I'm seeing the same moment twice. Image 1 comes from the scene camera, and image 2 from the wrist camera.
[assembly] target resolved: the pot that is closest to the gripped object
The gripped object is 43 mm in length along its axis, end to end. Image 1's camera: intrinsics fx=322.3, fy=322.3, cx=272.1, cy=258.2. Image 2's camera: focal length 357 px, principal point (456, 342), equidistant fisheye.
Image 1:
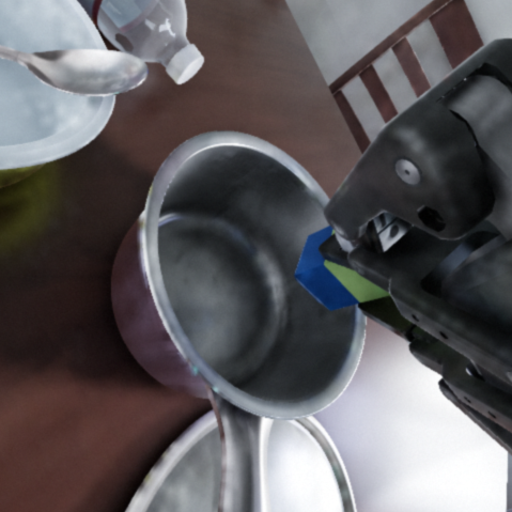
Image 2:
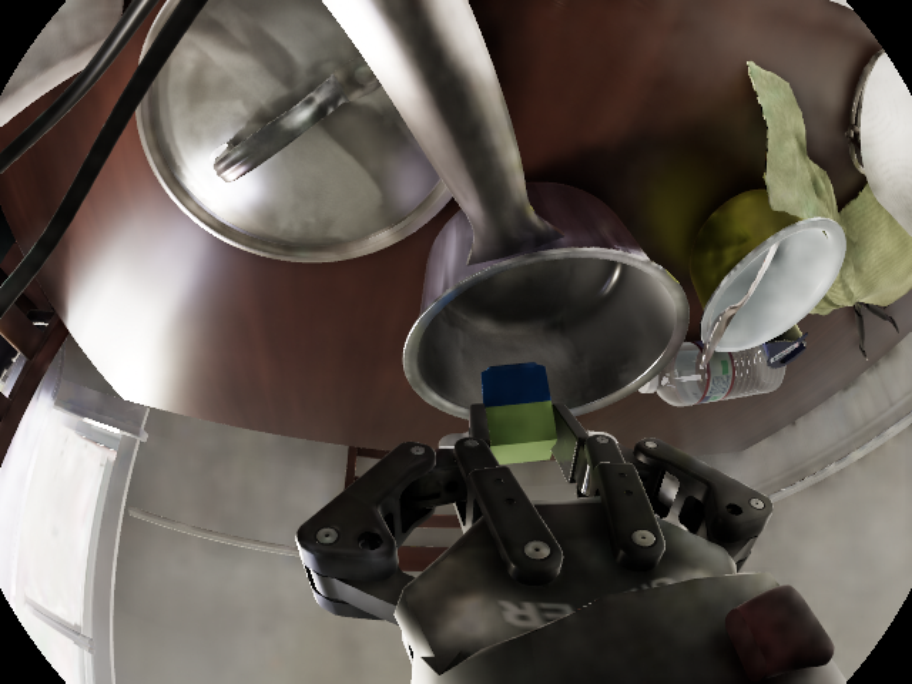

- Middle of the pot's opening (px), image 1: (282, 261)
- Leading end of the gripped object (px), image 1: (312, 274)
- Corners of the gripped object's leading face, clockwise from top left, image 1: (303, 243), (331, 272), (322, 307), (291, 277)
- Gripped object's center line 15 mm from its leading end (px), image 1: (333, 267)
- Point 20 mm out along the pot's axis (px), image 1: (310, 248)
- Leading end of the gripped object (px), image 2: (512, 376)
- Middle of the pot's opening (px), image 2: (551, 361)
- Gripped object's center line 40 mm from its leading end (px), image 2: (520, 447)
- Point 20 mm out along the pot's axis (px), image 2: (558, 395)
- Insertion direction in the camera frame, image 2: [-0.04, -0.81, 0.59]
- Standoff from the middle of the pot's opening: 2.3 mm
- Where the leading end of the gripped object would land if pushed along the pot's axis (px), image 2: (511, 372)
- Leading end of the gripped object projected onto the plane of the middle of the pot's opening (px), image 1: (309, 276)
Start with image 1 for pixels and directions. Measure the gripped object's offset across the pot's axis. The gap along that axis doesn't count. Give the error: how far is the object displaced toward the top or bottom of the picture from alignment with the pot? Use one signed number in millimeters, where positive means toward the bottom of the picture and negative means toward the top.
+13.6 mm
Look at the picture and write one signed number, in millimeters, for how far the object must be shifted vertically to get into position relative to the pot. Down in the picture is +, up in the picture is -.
-13.6 mm
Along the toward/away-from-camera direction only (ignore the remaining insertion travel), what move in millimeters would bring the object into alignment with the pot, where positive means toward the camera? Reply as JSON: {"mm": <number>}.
{"mm": 17.8}
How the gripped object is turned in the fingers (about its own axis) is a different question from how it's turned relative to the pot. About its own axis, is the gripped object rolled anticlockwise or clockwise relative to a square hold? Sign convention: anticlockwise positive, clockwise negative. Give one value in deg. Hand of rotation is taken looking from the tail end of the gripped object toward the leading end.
+9
